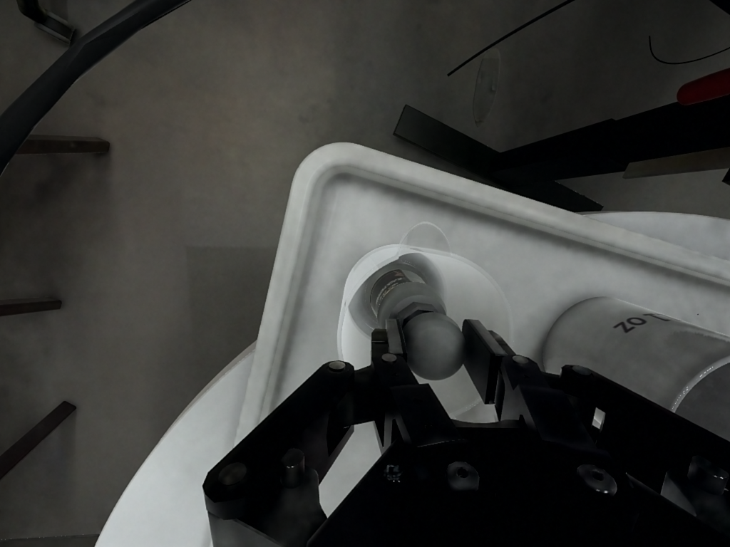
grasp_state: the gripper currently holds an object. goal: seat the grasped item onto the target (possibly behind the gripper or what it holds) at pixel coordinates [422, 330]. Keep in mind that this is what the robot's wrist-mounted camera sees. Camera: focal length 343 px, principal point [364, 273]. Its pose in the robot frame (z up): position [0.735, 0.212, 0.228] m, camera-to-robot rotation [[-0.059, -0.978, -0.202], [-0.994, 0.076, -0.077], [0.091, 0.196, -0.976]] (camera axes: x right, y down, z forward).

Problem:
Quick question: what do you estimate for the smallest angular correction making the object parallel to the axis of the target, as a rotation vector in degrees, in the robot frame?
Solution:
[5, -7, 0]
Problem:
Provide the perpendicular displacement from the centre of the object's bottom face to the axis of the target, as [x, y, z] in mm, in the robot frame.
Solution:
[5.3, 3.0, 0.0]
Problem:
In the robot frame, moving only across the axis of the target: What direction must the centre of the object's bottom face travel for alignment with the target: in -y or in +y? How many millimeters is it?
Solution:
+y, 3.0 mm
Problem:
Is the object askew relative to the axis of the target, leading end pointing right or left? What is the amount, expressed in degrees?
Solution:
right, 5°
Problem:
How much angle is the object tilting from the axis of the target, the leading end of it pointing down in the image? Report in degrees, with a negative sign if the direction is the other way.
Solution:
7
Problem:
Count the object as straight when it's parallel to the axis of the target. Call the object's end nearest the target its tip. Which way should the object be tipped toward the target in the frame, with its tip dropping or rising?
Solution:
rising
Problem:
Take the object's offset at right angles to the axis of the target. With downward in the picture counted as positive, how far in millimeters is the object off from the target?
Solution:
+5.1 mm
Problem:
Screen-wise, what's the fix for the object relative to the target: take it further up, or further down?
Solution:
Take it further up on the screen.
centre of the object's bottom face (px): [431, 344]
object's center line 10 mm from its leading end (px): [435, 350]
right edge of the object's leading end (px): [463, 343]
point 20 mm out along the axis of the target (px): [433, 347]
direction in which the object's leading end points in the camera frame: [0.00, -0.07, 1.00]
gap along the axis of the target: 5.1 mm
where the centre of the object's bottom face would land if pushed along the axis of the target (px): [428, 340]
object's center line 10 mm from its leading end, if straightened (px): [437, 353]
